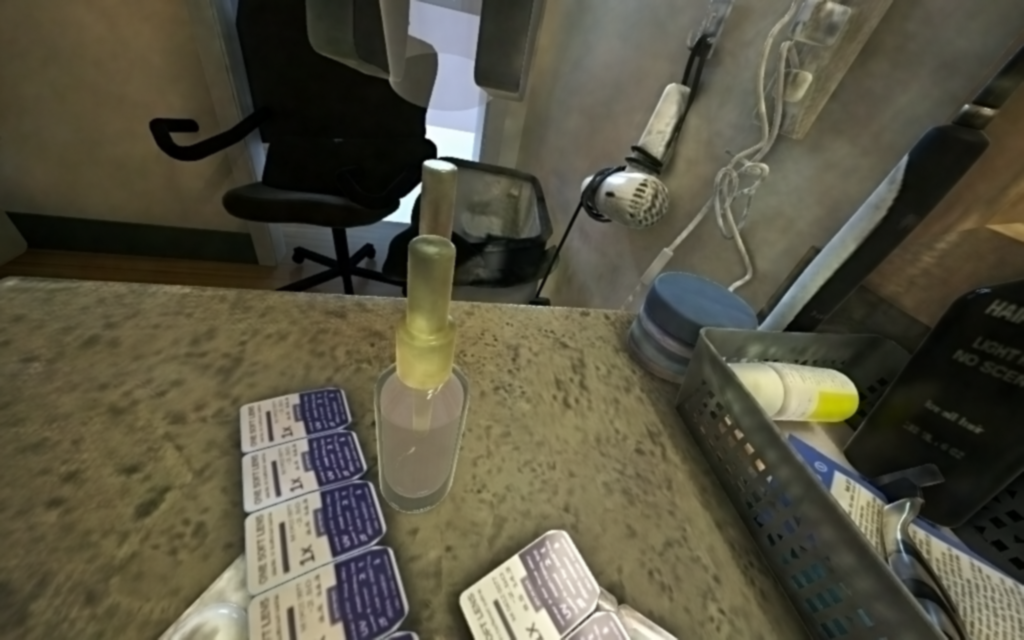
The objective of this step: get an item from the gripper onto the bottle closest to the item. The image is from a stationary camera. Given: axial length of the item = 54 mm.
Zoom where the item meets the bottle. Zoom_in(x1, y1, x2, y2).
zoom_in(230, 0, 580, 350)
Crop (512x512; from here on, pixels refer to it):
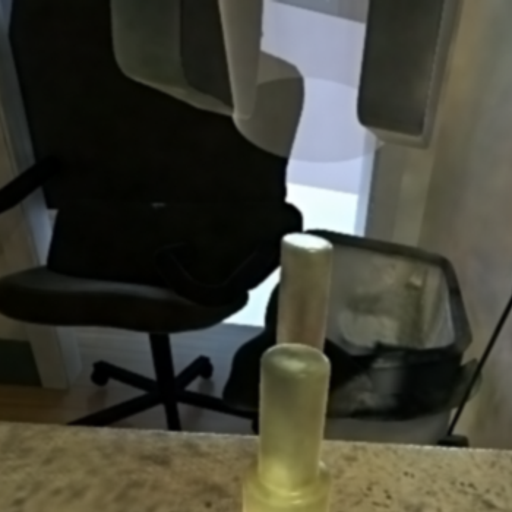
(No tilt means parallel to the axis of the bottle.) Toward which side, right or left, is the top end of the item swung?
left
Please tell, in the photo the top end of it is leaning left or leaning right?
left
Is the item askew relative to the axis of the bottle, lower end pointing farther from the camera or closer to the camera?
Farther
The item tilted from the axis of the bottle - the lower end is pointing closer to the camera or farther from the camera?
Farther
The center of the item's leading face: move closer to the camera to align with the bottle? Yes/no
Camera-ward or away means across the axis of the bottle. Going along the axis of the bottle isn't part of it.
Yes
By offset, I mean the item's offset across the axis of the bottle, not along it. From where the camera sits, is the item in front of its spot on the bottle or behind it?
behind
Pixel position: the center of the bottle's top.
(296, 357)
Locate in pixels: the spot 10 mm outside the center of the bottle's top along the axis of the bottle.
(299, 303)
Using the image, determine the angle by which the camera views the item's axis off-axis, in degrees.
63 degrees
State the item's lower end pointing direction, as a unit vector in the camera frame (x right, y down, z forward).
[-0.14, 0.50, 0.86]
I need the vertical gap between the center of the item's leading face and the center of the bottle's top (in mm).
36 mm
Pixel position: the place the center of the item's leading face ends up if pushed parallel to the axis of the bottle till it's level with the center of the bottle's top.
(298, 350)
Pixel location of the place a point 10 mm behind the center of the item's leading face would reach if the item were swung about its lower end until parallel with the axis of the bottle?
(319, 24)
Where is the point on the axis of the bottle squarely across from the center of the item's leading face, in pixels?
(311, 120)
